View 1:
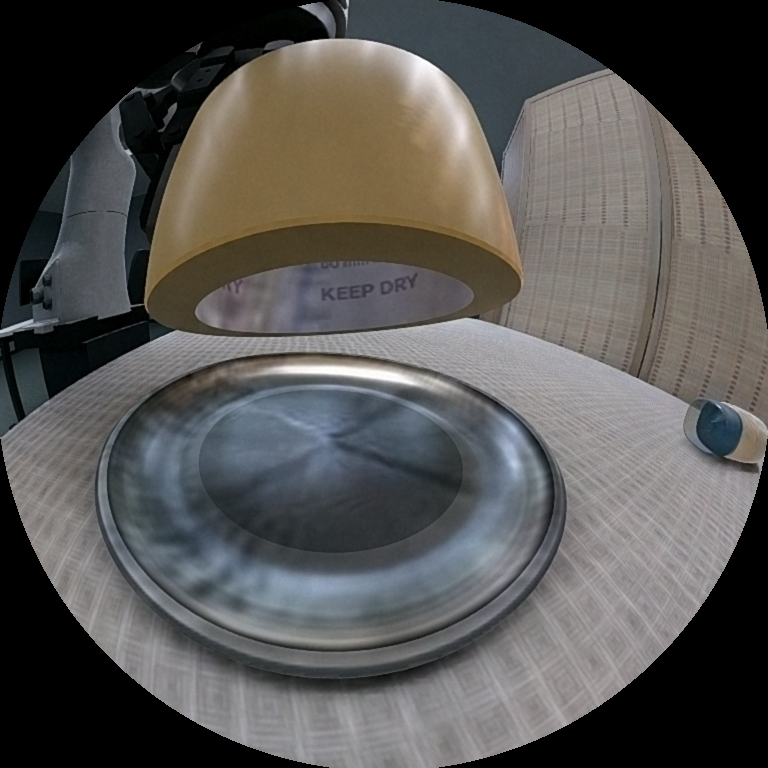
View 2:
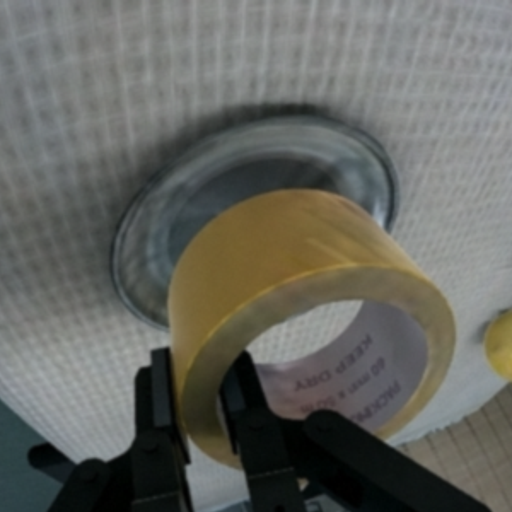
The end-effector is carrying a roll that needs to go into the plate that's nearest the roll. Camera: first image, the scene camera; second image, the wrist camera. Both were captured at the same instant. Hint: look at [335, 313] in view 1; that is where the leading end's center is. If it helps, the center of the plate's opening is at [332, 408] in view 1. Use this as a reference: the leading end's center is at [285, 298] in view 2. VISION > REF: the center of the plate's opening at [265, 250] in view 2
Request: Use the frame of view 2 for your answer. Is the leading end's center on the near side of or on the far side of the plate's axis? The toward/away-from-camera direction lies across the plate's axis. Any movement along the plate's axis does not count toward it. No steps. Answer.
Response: Near side
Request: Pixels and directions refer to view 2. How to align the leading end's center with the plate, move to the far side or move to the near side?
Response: Far side
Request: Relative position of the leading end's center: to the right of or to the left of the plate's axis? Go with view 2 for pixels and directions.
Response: Left
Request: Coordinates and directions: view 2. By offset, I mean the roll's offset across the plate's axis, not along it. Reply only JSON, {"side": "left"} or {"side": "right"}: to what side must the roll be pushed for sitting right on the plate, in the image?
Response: {"side": "right"}
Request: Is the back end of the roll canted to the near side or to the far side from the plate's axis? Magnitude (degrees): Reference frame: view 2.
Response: 19° to the near side
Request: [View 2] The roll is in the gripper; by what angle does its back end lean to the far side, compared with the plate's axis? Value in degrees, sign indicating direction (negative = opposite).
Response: -19
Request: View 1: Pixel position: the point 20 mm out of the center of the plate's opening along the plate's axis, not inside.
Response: [336, 343]
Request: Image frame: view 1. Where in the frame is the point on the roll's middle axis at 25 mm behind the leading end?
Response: [332, 233]
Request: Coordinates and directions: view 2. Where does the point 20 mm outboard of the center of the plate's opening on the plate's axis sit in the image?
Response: [280, 283]
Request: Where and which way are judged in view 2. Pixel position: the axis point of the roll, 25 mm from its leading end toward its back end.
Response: [302, 336]
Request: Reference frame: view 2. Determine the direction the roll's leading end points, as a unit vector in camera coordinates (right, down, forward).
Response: [-0.26, -0.62, 0.74]
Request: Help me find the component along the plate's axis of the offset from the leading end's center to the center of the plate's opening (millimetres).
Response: 28.5
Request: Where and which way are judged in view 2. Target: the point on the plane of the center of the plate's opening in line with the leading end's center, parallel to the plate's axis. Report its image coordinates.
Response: [263, 249]
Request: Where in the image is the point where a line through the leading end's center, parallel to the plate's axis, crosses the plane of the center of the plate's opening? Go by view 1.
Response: [329, 406]
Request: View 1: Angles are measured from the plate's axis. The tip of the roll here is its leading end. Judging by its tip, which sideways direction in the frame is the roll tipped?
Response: Right
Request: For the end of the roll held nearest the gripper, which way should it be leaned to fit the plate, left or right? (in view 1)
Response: right
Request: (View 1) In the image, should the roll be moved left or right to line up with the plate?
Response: Right
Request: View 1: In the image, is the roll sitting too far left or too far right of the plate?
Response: Left
